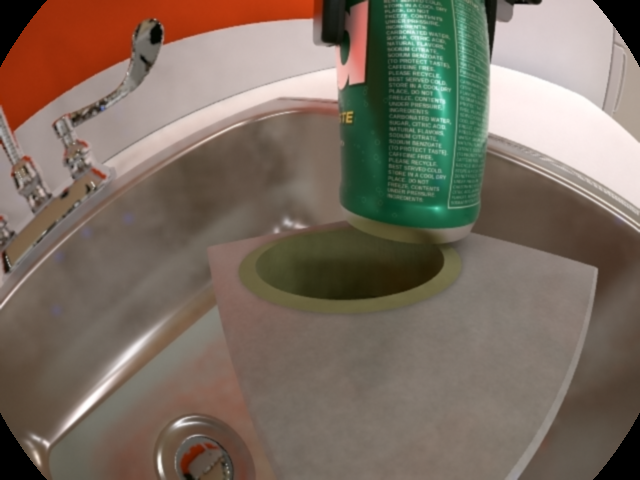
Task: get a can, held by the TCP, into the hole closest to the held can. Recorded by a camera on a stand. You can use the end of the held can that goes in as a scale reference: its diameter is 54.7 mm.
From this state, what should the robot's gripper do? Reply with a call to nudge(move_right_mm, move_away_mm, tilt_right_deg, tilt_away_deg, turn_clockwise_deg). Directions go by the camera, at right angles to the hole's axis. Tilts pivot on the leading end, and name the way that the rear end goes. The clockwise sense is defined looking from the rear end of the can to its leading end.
nudge(-20.8, -22.5, -5, 8, 0)
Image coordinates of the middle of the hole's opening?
(349, 252)
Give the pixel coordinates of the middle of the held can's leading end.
(407, 216)
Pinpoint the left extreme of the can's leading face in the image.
(343, 211)
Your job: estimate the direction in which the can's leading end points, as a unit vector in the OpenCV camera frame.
[0.02, 0.90, 0.43]
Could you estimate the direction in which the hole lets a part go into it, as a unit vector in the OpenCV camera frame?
[0.07, 0.96, 0.28]
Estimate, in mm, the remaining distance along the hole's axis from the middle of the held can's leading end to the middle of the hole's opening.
7.2 mm
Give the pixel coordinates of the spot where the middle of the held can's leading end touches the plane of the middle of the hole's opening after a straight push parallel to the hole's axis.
(407, 233)
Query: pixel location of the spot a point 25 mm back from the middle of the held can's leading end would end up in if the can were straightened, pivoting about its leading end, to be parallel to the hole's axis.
(406, 151)
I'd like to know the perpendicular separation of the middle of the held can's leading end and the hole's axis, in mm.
30.7
